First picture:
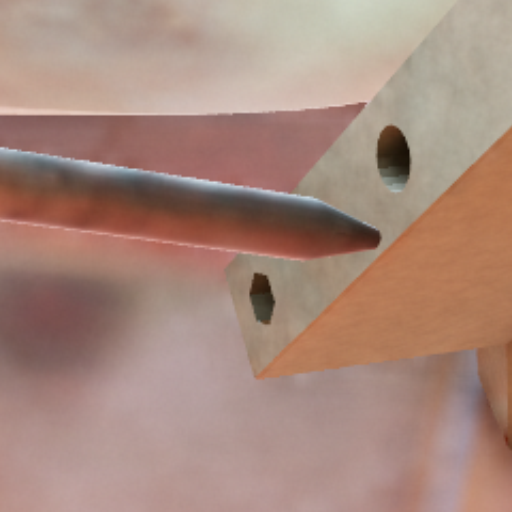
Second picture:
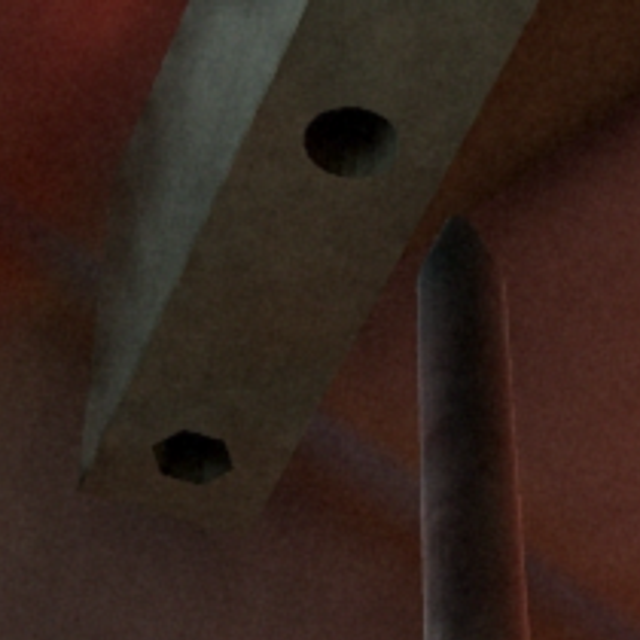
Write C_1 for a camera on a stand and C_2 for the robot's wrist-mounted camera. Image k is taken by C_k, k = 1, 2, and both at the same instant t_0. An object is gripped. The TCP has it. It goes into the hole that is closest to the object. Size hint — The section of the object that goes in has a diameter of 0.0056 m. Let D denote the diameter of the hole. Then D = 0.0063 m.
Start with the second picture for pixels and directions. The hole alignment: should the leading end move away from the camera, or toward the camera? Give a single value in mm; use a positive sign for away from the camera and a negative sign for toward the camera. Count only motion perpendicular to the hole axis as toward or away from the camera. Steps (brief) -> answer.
The second picture: leading end at (458, 228), hole at (351, 143)
The first picture: leading end at (373, 239), hole at (393, 158)
Let g be the gap along the axis, d the offset away from the second picture's camera, and s the offset to the right in the second picture
s ≈ 7.1 mm
In the second picture it looks 4.9 mm out along the axis: 0.68 g + 0.73 d - 0.02 s = 4.9
In the first picture it looks 7.1 mm across the axis (down is positive): 0.68 d + 0.73 s = 7.1
Solving: g = 4.4 mm, d = 2.8 mm
=> -2.8

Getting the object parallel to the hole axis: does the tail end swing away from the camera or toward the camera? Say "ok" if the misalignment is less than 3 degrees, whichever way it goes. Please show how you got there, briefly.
If it were straight, the object would be seen about 45° from end-on
It's seen about 26° from end-on
Its tail end leans 45 - 26 = 19° toward the camera, so its leading end points away from the camera
=> Away

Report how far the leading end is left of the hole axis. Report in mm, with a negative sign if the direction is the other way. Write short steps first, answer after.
Leading end at (458, 228), hole at (351, 143)
Gap along the axis ≈ 4.4 mm
Pushed straight in, it lands at (460, 180)
Its miss has a component of 109.5 px right
Scale that way ≈ 15.32 px/mm
Offset = 109.5 / 15.32 = 7.1 mm
=> -7.1
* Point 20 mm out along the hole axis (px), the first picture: (196, 177)
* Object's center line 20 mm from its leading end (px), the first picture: (199, 211)
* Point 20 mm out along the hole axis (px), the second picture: (340, 369)
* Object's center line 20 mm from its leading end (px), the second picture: (460, 378)
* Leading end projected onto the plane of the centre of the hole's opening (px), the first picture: (416, 234)

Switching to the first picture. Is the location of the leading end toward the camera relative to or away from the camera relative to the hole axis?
Toward
